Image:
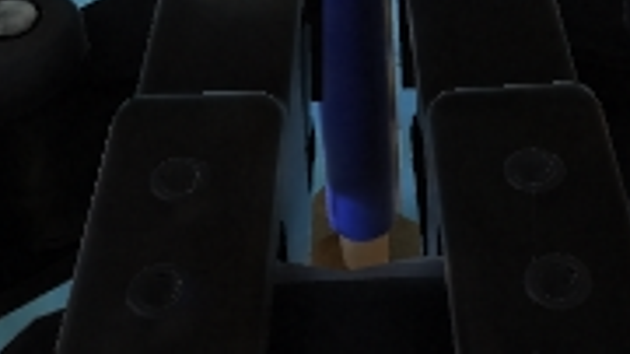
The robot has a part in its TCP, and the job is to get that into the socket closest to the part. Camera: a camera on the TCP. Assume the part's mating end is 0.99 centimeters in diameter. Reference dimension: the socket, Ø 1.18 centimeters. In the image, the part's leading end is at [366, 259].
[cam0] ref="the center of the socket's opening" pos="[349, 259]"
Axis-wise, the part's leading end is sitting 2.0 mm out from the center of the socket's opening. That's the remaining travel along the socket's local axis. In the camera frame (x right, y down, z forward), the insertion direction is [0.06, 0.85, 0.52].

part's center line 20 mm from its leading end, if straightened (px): [359, 160]
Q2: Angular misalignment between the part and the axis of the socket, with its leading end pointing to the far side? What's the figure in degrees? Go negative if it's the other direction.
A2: 0
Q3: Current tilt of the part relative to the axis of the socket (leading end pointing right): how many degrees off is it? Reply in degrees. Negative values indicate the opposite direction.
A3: 0
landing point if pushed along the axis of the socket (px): [366, 268]
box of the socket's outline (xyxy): [310, 229, 388, 291]
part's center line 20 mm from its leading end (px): [360, 160]
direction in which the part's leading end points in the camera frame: [0.05, 0.85, 0.52]
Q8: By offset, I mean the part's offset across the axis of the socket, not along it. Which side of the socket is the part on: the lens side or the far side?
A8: the lens side
